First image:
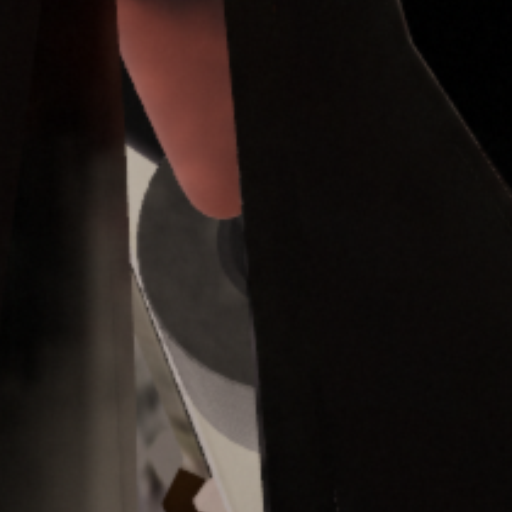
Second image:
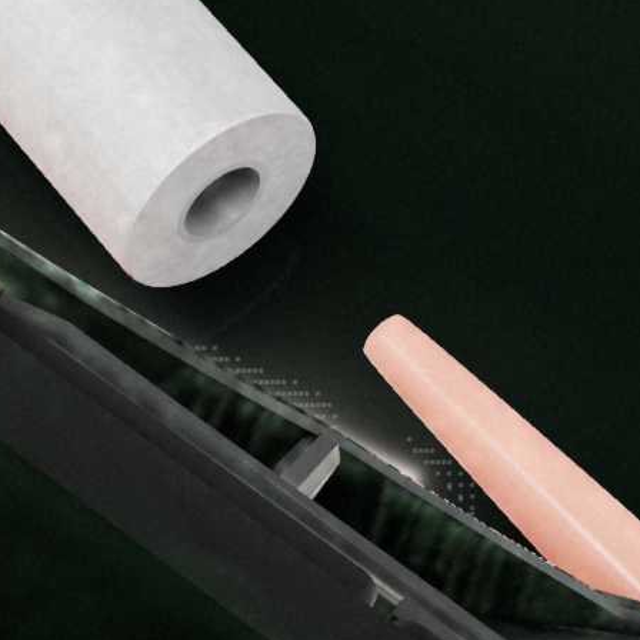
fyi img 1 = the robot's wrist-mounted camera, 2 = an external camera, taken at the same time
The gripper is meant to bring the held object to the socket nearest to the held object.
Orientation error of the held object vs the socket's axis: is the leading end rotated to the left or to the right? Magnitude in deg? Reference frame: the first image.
Right, 1°

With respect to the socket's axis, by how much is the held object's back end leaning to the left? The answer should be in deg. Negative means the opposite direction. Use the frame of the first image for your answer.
1

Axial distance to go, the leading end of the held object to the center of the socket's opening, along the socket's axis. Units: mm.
27.7 mm

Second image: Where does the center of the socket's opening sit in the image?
x=222, y=202

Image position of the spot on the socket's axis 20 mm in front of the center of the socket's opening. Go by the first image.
x=286, y=191

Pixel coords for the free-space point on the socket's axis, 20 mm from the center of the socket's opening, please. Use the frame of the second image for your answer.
x=320, y=313

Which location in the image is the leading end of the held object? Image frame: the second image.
x=377, y=328

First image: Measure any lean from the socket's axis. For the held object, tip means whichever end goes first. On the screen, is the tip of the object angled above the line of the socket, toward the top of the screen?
No

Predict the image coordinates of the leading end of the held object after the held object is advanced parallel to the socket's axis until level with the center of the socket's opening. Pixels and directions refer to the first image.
x=235, y=253

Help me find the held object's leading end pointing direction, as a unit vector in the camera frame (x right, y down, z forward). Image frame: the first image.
[0.06, 0.42, 0.90]

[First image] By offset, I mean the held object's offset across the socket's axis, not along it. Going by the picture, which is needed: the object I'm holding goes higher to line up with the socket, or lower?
higher

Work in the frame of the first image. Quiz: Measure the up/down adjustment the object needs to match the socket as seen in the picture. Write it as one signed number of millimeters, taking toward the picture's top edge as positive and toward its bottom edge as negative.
+1.4 mm

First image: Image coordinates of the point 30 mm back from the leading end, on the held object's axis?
x=198, y=48

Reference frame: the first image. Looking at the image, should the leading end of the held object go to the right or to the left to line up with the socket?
Right

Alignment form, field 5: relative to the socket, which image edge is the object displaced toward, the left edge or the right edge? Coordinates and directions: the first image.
Left edge

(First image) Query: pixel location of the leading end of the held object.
x=224, y=187

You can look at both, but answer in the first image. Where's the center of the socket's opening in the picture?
x=288, y=239

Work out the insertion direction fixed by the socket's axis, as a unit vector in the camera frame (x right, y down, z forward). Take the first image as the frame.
[0.04, 0.34, 0.94]

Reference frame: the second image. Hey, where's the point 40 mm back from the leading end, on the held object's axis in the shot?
x=616, y=566

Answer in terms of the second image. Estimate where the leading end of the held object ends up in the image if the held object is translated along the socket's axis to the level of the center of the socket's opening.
x=237, y=171
